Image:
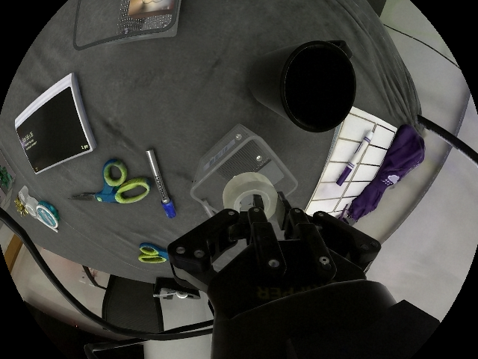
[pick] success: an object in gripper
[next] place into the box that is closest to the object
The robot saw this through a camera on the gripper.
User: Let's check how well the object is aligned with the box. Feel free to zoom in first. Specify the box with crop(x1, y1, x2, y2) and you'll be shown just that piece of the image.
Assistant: crop(140, 60, 330, 250)
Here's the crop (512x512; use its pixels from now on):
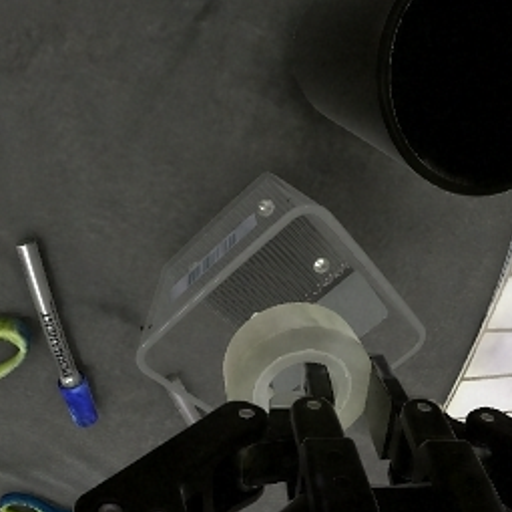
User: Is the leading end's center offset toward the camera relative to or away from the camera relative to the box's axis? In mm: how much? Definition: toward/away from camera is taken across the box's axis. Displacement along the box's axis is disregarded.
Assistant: 11 mm toward
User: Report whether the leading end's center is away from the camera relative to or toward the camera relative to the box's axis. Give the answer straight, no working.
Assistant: Toward
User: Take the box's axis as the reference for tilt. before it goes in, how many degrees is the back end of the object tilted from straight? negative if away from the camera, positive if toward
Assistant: +10°
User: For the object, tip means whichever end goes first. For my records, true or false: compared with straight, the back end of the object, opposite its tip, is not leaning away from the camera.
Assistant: True
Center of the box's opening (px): [292, 350]
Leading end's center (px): [295, 364]
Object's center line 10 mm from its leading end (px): [300, 378]
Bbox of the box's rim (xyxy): [135, 204, 426, 448]
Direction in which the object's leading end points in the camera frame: [-0.14, -0.45, 0.88]
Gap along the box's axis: 20 mm
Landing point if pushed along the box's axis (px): [284, 333]
